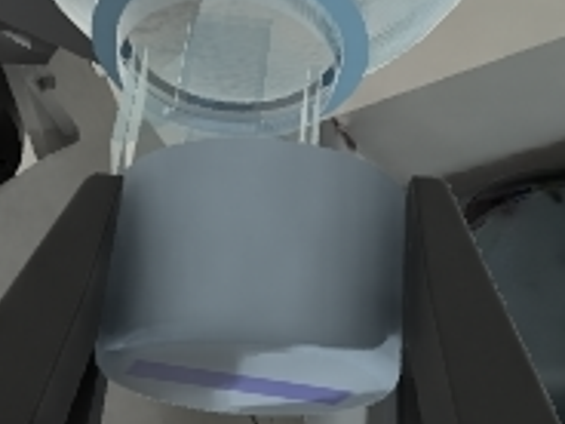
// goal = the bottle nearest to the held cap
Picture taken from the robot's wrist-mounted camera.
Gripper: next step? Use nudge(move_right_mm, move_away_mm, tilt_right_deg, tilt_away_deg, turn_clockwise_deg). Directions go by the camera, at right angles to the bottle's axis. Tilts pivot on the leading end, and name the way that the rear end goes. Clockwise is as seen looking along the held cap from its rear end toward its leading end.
nudge(-5.5, 4.5, -1, -12, 0)
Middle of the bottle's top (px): (212, 176)
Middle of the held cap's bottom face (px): (263, 202)
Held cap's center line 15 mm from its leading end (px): (249, 355)
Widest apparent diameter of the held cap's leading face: 289 px
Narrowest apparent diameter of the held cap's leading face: 115 px
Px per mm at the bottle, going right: 9.5
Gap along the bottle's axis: 5.7 mm
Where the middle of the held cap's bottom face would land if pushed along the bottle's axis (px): (268, 156)
